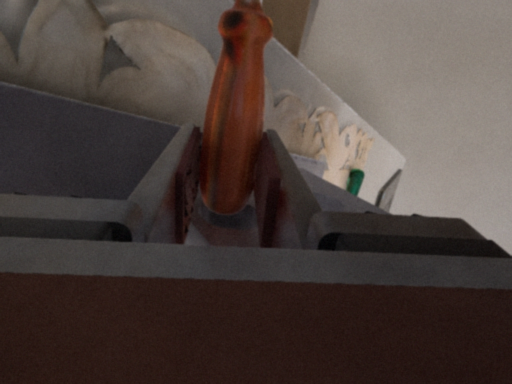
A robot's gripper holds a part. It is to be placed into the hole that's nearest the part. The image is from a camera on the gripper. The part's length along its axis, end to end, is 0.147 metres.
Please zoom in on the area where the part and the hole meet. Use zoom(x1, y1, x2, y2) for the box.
zoom(60, 0, 360, 300)
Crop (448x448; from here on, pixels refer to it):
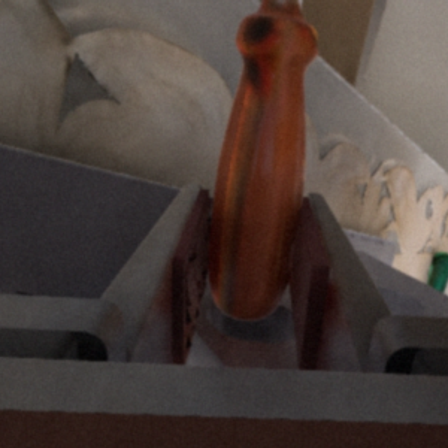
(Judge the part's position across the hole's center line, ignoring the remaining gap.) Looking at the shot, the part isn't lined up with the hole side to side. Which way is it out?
Left
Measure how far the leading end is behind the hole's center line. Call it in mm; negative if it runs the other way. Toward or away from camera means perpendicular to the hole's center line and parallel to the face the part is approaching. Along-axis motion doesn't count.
+2
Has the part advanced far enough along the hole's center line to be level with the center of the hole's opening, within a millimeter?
Yes
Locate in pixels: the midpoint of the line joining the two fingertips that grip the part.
[252, 234]
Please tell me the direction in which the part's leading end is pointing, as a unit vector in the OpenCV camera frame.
[-0.15, 0.91, 0.39]
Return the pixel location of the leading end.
[244, 313]
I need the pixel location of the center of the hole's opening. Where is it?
[256, 319]
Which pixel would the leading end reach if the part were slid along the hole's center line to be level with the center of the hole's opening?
[244, 314]
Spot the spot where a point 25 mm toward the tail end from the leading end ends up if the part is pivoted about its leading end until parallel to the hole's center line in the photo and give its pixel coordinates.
[257, 215]
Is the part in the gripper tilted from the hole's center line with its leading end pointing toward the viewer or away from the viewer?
Away
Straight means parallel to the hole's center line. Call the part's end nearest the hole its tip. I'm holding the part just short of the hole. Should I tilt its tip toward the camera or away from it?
Toward the camera.
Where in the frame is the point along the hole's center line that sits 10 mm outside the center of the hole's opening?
[262, 281]
